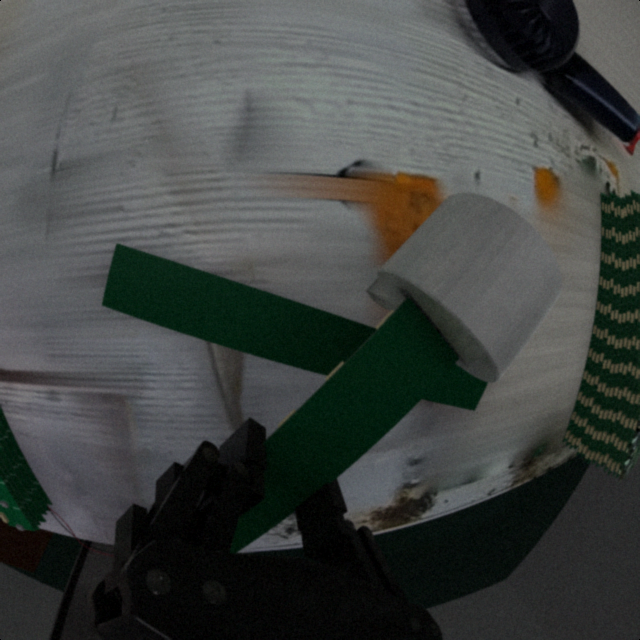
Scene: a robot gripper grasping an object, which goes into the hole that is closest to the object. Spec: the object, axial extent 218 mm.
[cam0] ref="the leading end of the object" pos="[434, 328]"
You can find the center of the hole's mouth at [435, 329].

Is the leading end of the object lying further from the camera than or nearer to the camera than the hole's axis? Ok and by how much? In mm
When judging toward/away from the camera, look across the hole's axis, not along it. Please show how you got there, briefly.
Leading end at [434, 328], hole at [435, 329]
Gap along the axis ≈ 0.4 mm
Pushed straight in, it lands at [435, 327]
Its miss has a component of 1.5 px nearer to the camera
Scale that way ≈ 0.63 px/mm
Offset = 1.5 / 0.63 = 2.4 mm
So: 2.4 mm nearer
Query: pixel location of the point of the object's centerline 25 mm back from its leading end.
[381, 384]
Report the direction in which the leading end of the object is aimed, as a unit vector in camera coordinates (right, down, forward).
[0.69, -0.72, -0.04]
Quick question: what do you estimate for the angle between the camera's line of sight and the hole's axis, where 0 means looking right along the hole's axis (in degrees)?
78
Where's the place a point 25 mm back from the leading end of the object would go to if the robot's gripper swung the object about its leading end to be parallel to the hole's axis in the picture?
[381, 385]
